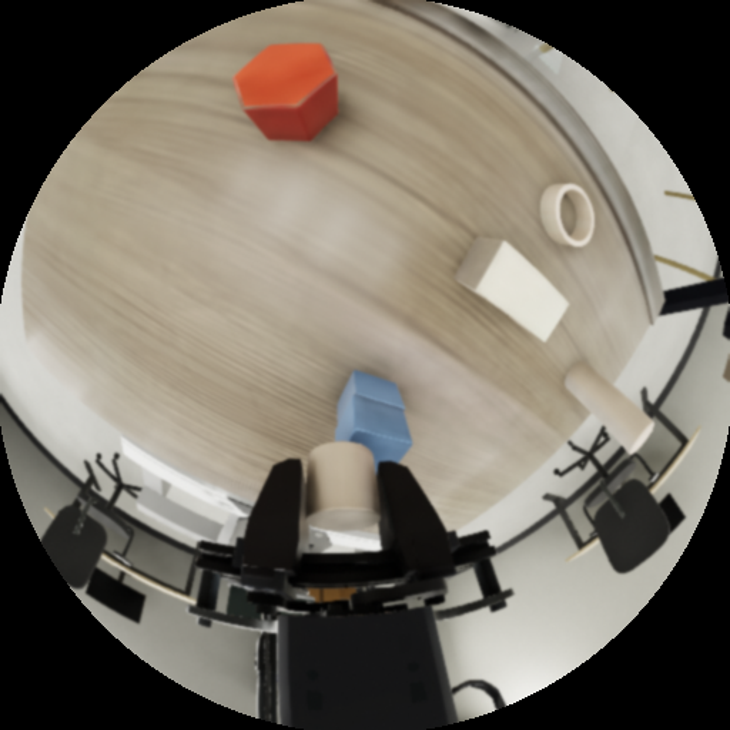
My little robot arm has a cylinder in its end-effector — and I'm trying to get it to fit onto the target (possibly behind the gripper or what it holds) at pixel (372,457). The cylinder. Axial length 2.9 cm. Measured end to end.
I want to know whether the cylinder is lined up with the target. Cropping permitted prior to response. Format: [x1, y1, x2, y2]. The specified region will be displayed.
[230, 330, 470, 570]
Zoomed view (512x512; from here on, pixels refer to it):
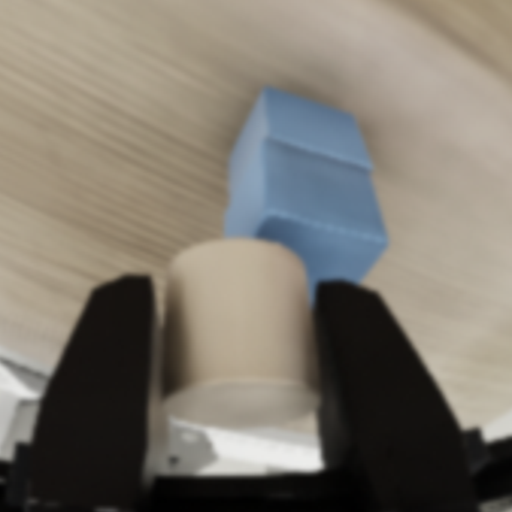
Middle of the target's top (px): (303,272)
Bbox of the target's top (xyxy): [218, 213, 393, 319]
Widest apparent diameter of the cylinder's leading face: 139 px
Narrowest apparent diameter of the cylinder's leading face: 72 px
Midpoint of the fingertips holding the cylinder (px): (237,304)
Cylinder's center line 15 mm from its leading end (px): (238,340)
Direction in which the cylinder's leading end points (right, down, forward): [-0.09, -0.60, 0.79]
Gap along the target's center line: 5 mm
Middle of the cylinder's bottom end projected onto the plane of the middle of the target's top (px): (235,259)
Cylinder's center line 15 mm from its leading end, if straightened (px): (236,334)
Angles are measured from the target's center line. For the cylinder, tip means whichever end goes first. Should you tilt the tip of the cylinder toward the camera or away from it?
away
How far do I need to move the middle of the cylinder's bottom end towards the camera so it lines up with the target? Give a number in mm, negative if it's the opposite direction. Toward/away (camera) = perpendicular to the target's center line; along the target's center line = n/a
-6
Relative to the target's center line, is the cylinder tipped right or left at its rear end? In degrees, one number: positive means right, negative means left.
1
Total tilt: 8 degrees
